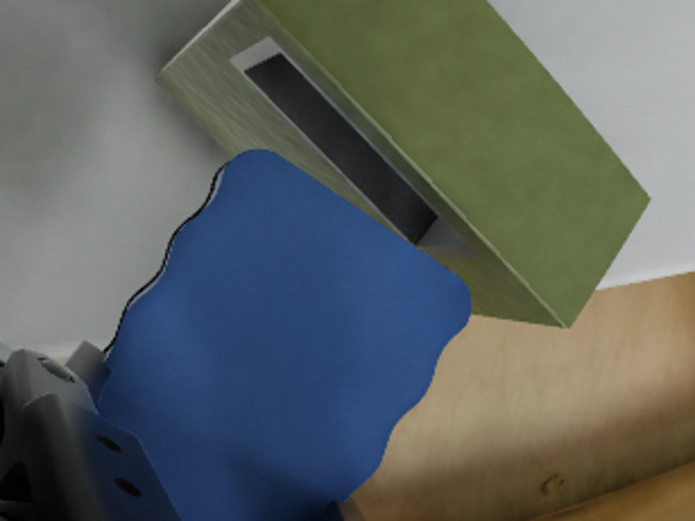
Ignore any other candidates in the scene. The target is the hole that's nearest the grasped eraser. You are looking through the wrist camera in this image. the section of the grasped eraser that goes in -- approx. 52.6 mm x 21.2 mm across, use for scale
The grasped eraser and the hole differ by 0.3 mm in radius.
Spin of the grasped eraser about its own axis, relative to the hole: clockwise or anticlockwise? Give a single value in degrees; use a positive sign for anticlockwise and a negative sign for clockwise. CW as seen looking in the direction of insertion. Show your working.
Across its leading end, its midline runs from (255, 146) to (455, 281)
Matched to the hole, that would run from (258, 144) to (447, 280)
So it's rolled about 9° anticlockwise
So: 9
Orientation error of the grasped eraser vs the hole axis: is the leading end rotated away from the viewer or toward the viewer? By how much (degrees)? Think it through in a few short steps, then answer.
If it were straight, the grasped eraser would be seen about 73° from end-on
It's seen about 81° from end-on
Its back end leans 81 - 73 = 8° away from the viewer, so its leading end points toward the viewer
So: toward, 8°
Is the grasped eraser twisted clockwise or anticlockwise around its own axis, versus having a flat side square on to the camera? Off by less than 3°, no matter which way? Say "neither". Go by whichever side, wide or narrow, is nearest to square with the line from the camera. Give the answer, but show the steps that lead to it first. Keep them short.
Across its leading end, its midline runs from (255, 146) to (455, 281)
Square to the camera, that would run from (254, 149) to (462, 281)
So it's rolled about 10° clockwise
So: clockwise
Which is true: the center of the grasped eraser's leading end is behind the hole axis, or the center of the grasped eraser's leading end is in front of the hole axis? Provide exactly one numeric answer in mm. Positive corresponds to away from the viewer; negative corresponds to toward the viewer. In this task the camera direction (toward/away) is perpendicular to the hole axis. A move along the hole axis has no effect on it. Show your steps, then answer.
Leading end at (358, 215), hole at (353, 157)
Gap along the axis ≈ 10.5 mm
Pushed straight in, it lands at (391, 175)
Its miss has a component of 11.2 px toward the viewer
Scale that way ≈ 1.8 px/mm
Offset = 11.2 / 1.8 = 6.2 mm
So: -6.2
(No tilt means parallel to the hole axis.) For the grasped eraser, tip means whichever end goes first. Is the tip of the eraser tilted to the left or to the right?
The tip is tilted to the left.
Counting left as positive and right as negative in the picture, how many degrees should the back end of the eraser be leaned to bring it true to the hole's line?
7°
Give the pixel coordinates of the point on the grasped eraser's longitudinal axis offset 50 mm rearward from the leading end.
(210, 441)
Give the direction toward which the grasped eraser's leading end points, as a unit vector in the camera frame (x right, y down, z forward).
[0.54, -0.81, 0.20]
